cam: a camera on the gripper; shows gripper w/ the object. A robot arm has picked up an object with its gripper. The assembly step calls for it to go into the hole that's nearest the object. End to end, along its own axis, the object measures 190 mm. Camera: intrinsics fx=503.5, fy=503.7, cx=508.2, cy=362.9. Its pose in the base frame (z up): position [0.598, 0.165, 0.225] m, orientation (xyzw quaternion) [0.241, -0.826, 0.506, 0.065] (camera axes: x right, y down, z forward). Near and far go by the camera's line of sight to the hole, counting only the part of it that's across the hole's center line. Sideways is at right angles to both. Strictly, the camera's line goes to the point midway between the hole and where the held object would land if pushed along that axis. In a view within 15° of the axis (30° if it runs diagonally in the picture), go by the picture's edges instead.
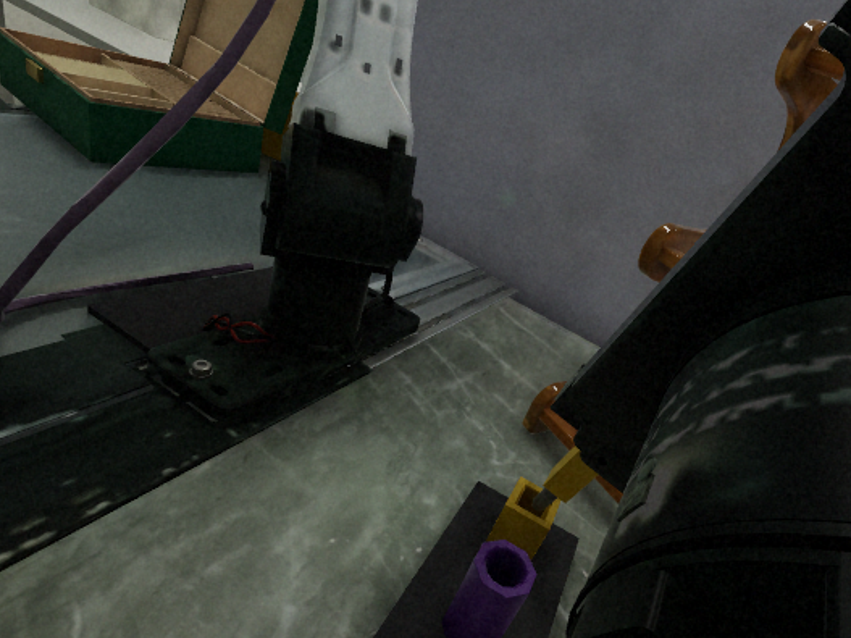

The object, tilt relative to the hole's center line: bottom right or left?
left
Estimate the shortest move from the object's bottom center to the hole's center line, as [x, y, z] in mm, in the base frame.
[1.9, -5.0, 0.0]
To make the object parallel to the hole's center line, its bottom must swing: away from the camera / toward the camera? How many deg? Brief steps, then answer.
If it were straight, the object would be seen about 49° from end-on
It's seen about 42° from end-on
Its back end leans 49 - 42 = 7° toward the camera, so its bottom points away from the camera
Final answer: toward, 7 degrees
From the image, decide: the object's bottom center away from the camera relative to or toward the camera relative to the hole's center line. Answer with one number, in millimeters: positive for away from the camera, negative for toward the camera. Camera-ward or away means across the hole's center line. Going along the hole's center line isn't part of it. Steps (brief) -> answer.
Bottom at (536, 506), hole at (534, 501)
Gap along the axis ≈ 2.3 mm
Pushed straight in, it lands at (534, 509)
Its miss has a component of 6.2 px toward the camera
Scale that way ≈ 1.27 px/mm
Offset = 6.2 / 1.27 = 4.9 mm
Final answer: -4.9
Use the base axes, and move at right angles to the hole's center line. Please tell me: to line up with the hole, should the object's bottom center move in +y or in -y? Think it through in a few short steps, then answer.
Move right ≈ -2.2 mm, along [-1.00, 0.05, 0.00]
Move away from the camera ≈ 4.9 mm, along [-0.05, -1.00, 0.00]
y: -2.2 × 0.05 + 4.9 × -1.0 = -5.0 mm
Final answer: -y
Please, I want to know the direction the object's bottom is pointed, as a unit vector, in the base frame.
[0.19, -0.14, -0.97]
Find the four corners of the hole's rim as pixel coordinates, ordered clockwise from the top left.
(525, 484), (552, 499), (544, 519), (515, 503)
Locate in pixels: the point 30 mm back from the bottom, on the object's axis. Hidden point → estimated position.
(567, 477)
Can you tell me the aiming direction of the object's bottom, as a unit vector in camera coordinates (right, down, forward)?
[-0.46, 0.64, 0.61]
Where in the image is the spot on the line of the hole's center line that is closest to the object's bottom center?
(536, 498)
